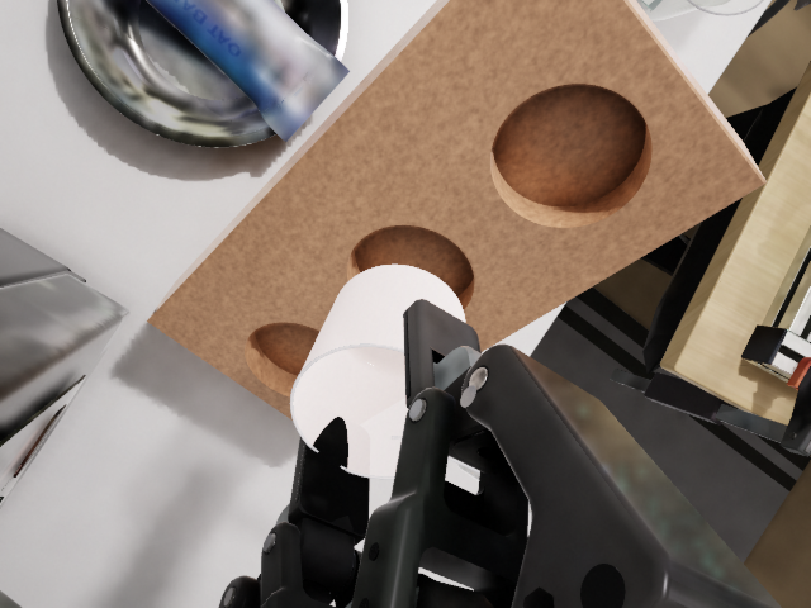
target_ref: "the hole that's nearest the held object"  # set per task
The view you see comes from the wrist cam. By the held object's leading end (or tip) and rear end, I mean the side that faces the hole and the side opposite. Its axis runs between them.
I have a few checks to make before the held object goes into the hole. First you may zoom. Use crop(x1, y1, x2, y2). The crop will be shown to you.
crop(250, 140, 580, 470)
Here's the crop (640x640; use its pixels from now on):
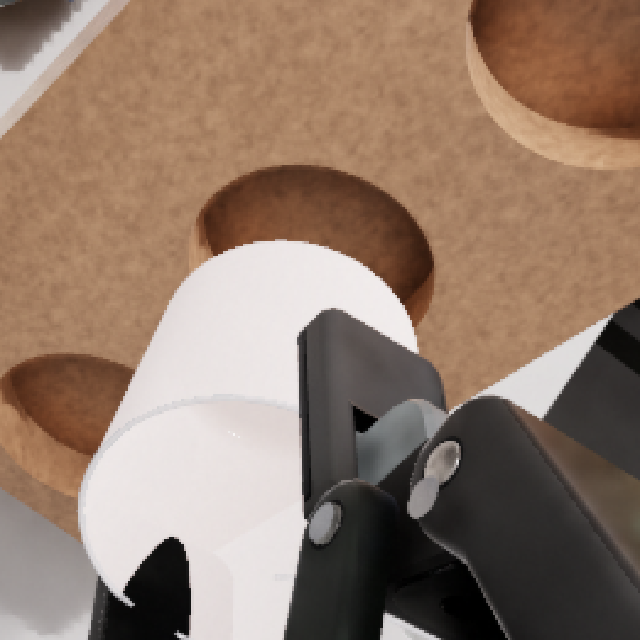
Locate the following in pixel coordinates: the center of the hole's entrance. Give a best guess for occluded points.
(310, 271)
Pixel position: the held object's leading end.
(290, 347)
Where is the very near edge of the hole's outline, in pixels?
(335, 169)
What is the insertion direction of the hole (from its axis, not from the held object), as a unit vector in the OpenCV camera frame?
[0.16, -0.64, 0.76]
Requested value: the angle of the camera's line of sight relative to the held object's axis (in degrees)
34°
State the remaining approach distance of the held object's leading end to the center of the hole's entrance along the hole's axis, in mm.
22.0 mm
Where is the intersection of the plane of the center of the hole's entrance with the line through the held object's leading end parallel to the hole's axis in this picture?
(309, 269)
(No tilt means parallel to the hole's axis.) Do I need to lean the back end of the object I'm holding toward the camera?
No.
